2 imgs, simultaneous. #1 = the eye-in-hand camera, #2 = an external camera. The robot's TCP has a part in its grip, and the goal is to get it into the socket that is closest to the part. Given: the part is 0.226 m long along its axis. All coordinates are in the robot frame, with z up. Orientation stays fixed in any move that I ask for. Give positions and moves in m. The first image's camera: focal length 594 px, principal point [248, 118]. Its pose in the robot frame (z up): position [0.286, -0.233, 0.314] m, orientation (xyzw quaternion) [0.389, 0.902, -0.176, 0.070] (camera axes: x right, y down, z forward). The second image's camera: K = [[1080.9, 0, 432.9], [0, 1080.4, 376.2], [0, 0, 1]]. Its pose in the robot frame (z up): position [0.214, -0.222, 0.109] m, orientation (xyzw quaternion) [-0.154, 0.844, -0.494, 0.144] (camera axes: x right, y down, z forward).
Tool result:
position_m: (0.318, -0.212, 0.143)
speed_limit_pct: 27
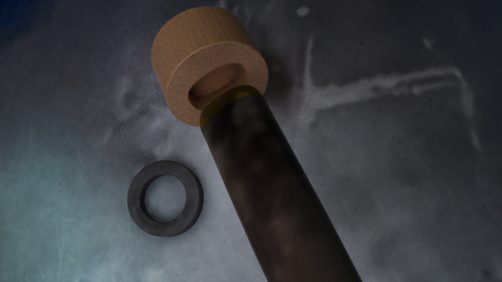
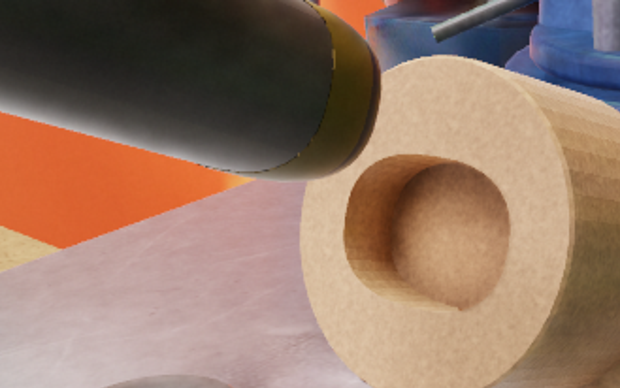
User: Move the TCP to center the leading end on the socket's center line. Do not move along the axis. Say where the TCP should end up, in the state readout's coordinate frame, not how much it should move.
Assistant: (0.322, -0.207, 0.129)

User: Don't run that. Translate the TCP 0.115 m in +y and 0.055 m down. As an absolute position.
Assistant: (0.318, -0.097, 0.088)
